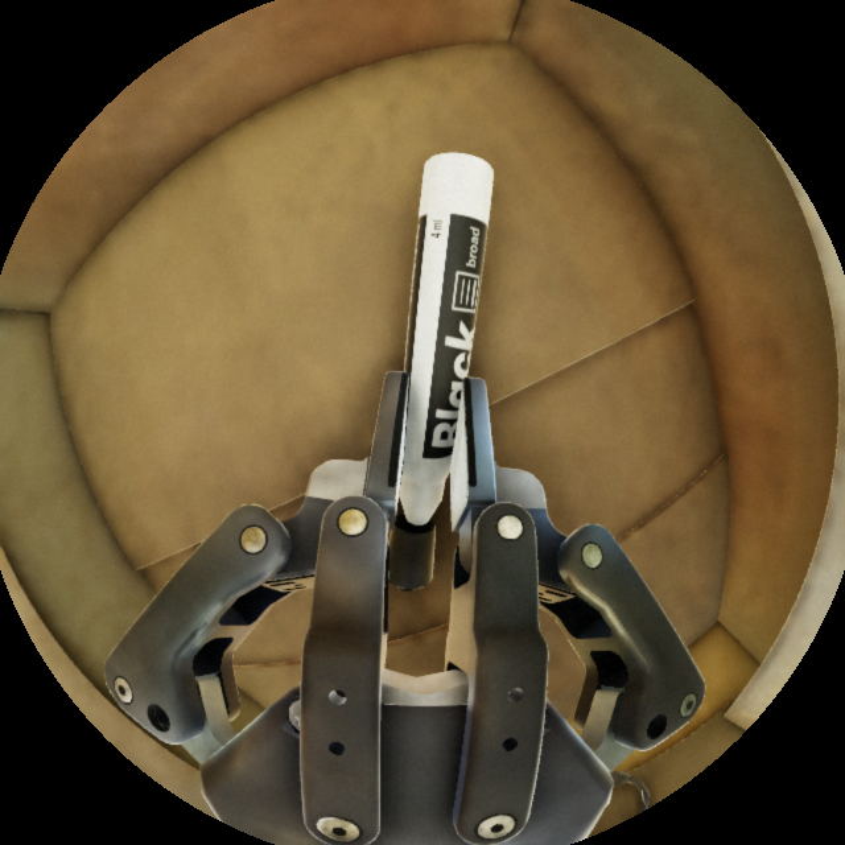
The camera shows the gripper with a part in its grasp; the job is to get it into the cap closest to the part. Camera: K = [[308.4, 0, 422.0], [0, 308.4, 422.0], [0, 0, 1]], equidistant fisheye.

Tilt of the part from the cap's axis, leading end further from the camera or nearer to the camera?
Further
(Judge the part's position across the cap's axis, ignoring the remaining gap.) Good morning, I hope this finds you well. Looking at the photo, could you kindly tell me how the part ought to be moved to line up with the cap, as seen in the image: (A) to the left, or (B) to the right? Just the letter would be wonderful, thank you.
A
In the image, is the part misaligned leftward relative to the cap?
No
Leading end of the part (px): [417, 517]
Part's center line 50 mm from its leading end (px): [435, 375]
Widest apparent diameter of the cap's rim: 42 px
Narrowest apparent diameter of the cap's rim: 19 px
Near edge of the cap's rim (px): [412, 533]
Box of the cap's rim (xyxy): [393, 514, 435, 534]
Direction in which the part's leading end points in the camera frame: [-0.10, 0.92, 0.38]
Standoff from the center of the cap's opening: 3 mm
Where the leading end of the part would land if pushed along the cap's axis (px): [416, 524]
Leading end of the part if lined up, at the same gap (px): [415, 516]
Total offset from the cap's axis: 1 mm
